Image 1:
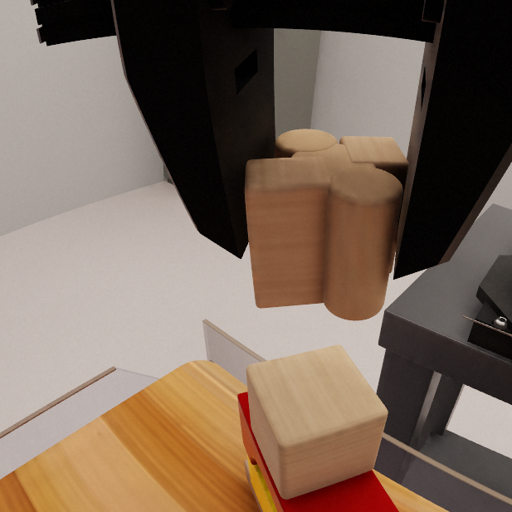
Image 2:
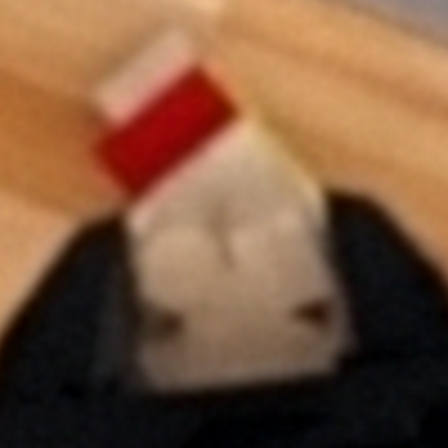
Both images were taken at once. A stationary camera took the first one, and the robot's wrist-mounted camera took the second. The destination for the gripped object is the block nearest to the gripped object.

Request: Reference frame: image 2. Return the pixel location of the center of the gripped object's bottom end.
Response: (233, 255)
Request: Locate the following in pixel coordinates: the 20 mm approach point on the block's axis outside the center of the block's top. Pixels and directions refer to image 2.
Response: (234, 245)
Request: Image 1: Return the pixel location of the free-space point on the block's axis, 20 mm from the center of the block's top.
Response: (319, 326)
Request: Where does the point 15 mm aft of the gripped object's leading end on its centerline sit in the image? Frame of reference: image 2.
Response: (233, 288)
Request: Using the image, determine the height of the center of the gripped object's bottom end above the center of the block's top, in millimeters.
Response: 34 mm
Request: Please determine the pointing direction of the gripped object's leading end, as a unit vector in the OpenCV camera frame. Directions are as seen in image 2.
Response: [-0.06, -0.18, 0.98]
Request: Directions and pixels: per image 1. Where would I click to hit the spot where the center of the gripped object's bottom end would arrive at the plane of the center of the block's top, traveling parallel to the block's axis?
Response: (314, 385)
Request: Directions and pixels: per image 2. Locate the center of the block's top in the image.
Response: (234, 231)
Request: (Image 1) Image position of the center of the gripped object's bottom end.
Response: (324, 271)
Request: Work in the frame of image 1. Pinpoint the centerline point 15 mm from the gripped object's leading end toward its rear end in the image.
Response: (327, 210)
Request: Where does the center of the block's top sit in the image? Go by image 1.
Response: (314, 386)
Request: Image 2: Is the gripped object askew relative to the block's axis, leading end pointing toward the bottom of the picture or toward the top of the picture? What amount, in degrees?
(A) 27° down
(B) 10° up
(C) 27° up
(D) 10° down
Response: B
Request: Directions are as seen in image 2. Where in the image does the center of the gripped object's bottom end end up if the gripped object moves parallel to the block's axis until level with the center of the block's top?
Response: (234, 229)
